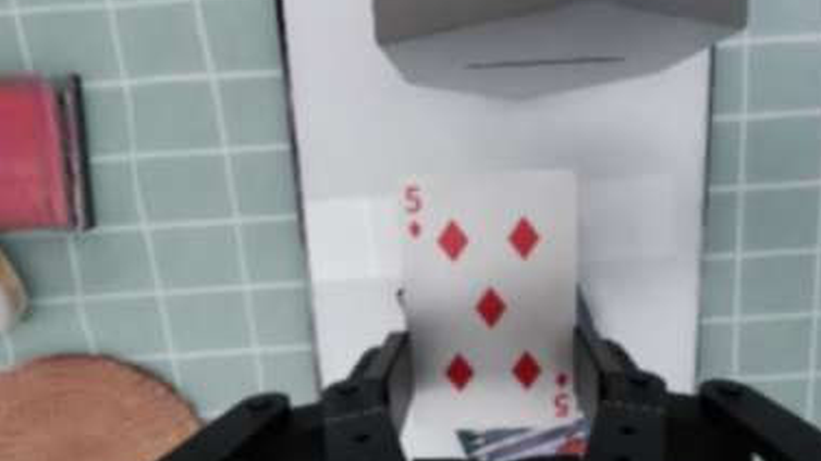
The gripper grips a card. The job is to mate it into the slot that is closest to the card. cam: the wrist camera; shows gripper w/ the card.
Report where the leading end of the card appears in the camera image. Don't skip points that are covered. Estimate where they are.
(485, 171)
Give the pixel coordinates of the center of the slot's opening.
(546, 62)
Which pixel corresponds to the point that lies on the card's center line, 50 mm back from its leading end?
(491, 328)
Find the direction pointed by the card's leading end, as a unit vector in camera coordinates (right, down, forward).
[-0.03, -0.98, -0.18]
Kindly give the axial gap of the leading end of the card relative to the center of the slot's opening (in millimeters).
35 mm
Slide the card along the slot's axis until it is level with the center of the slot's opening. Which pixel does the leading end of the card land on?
(479, 51)
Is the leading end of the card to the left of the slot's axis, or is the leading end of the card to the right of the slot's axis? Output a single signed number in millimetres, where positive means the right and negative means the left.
-20
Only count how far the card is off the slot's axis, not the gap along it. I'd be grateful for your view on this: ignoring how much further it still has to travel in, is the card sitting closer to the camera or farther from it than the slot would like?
closer
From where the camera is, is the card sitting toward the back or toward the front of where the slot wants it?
front
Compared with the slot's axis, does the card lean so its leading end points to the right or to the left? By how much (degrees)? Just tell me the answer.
Right, 1°
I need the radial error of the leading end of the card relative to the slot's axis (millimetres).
29 mm
